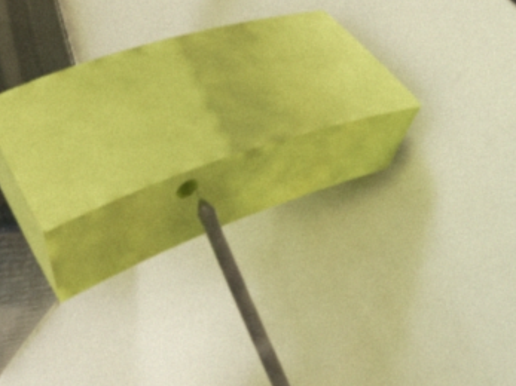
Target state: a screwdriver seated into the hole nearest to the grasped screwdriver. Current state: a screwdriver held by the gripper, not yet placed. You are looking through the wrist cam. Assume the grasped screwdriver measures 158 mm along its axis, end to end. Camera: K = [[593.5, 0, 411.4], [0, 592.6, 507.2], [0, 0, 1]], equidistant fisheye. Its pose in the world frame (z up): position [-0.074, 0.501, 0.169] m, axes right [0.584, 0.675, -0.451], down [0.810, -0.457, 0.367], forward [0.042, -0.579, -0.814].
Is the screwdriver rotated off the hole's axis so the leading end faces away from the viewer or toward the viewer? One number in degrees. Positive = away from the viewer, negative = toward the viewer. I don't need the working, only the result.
-6

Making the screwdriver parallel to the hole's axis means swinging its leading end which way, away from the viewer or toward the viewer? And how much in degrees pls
Away, 6 degrees

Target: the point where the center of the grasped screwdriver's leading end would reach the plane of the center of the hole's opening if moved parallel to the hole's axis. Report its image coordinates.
(193, 185)

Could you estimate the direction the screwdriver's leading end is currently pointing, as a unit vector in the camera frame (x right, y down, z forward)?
[-0.41, -0.90, -0.14]

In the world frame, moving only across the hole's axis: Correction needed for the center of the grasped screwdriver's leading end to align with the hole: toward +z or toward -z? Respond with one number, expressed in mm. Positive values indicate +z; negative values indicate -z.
1.0

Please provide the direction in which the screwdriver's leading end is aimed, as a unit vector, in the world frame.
[-0.98, 0.22, -0.03]

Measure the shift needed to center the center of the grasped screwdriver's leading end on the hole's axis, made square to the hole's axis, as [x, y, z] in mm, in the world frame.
[0.0, -1.2, 1.0]

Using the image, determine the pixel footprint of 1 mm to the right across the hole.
4.4

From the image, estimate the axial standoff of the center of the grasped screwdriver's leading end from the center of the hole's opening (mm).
1.7 mm

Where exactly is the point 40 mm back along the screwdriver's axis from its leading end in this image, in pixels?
(260, 340)

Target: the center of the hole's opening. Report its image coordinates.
(187, 188)

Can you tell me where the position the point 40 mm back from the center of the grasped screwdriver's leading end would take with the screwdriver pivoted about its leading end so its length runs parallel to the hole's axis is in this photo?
(289, 317)

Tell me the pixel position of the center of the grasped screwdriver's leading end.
(196, 189)

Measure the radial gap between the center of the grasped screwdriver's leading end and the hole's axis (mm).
1.6 mm
